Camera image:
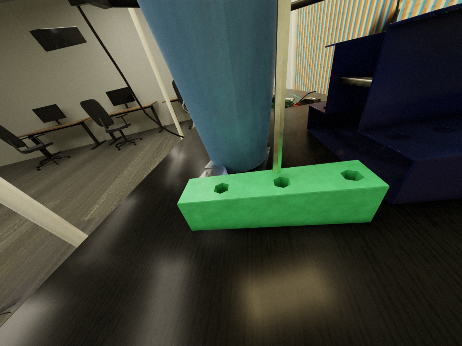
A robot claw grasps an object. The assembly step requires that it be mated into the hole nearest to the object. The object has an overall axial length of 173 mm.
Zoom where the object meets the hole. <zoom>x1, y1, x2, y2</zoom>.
<zoom>210, 100, 310, 200</zoom>
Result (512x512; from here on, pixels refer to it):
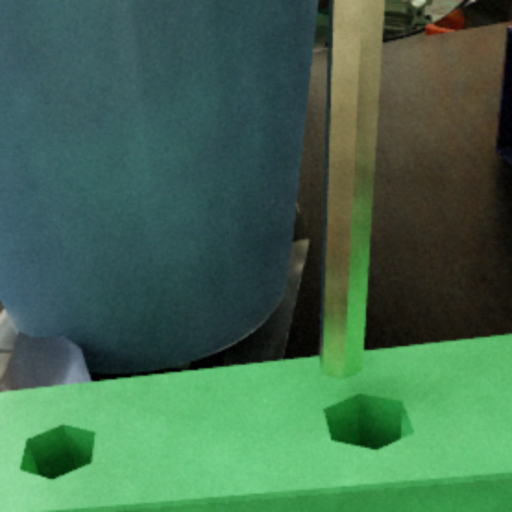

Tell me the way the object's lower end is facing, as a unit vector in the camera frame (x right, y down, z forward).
[0.12, 0.84, 0.54]

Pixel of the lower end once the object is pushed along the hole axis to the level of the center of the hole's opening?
(340, 394)

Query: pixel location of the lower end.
(339, 371)

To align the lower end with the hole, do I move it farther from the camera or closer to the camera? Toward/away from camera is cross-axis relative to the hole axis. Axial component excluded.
Closer

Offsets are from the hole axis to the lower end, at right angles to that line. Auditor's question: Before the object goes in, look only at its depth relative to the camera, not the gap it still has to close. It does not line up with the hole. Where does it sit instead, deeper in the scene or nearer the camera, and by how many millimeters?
Deeper in the scene, 4 mm

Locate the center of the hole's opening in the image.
(367, 420)

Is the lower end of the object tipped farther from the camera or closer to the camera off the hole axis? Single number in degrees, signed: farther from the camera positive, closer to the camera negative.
-3

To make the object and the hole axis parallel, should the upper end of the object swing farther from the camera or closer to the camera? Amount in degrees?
3° closer

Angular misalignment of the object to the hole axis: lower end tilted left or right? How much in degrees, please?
4° left

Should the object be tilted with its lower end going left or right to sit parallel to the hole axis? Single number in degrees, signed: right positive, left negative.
4

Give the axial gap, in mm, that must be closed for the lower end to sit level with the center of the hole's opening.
3 mm

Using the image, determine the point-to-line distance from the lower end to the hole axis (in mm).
5
